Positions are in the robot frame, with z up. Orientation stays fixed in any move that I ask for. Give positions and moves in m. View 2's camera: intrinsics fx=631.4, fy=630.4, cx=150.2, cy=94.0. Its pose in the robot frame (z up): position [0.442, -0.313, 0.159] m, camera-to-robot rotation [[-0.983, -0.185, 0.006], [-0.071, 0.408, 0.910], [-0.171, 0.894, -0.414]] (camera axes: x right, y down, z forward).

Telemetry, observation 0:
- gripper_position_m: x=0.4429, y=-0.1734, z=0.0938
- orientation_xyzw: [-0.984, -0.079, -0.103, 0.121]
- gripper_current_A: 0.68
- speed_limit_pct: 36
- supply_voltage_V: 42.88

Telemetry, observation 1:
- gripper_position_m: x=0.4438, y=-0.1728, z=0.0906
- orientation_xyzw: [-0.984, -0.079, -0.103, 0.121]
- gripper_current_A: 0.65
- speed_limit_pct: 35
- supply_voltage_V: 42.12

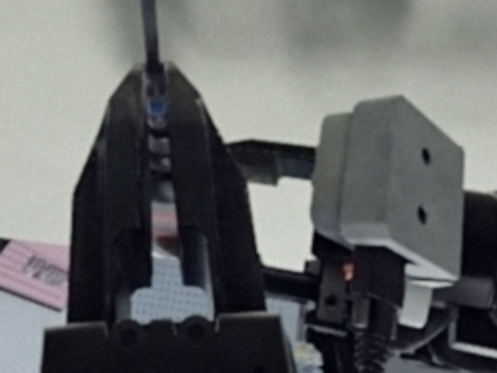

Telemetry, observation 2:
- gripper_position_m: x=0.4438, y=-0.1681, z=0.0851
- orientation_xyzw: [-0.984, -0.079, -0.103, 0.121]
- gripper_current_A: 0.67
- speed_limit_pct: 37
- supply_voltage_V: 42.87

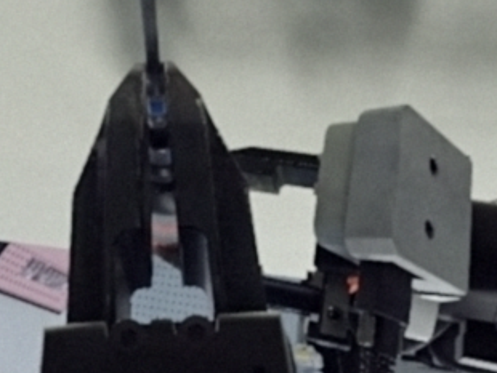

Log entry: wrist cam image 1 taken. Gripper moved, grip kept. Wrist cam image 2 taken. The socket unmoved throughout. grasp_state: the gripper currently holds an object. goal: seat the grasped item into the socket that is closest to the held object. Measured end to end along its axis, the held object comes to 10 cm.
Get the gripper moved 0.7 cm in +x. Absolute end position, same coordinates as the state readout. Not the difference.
x=0.4508, y=-0.1681, z=0.0851
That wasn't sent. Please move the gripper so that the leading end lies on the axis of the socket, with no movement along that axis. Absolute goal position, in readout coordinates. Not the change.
x=0.4427, y=-0.1680, z=0.0892
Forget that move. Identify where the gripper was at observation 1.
x=0.4438, y=-0.1728, z=0.0906
